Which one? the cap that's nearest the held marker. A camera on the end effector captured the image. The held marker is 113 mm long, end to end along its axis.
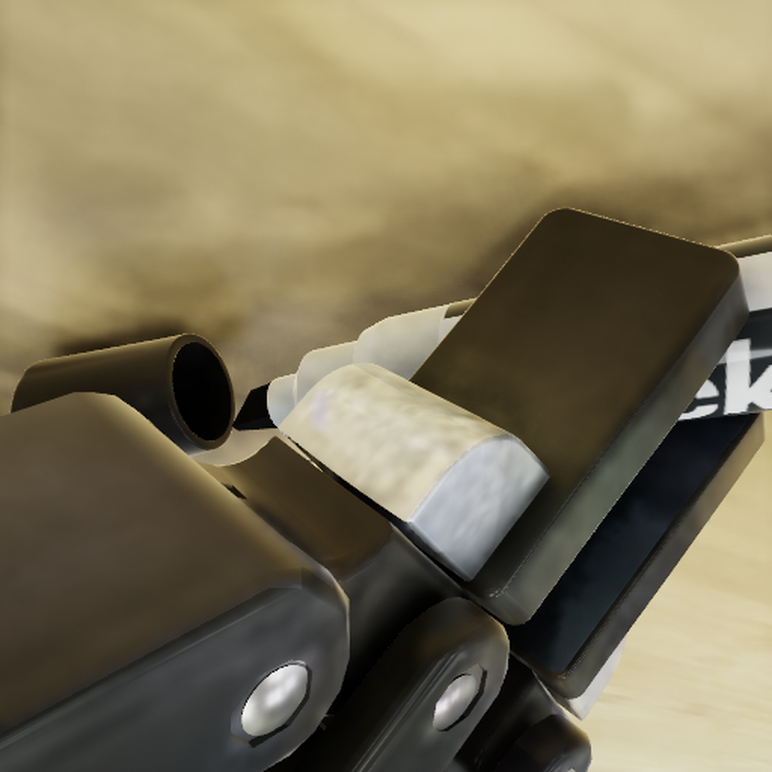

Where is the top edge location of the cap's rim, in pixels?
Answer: (191, 341)
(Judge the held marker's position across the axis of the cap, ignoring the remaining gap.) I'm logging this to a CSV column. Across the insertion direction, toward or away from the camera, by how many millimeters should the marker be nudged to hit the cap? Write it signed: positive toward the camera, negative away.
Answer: 1.7
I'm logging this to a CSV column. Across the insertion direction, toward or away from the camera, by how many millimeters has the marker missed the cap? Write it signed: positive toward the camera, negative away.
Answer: -1.7
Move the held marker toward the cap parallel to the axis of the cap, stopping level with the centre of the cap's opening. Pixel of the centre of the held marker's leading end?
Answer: (218, 422)
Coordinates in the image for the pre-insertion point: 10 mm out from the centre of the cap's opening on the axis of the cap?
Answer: (270, 374)
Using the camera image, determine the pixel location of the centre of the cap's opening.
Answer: (203, 391)
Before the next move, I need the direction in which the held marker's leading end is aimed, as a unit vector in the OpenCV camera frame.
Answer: [-0.91, 0.15, 0.40]
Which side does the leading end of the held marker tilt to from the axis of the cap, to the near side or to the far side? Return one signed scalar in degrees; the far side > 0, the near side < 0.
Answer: 3
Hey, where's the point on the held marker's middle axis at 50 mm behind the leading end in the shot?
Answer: (626, 354)
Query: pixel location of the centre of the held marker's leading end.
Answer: (236, 418)
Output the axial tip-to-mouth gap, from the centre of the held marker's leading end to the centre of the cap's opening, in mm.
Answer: 2.8 mm
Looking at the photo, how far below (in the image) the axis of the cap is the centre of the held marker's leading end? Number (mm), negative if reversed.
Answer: 4.4
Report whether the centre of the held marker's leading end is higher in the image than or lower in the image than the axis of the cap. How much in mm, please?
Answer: Lower, 4.4 mm
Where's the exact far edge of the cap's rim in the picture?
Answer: (228, 386)
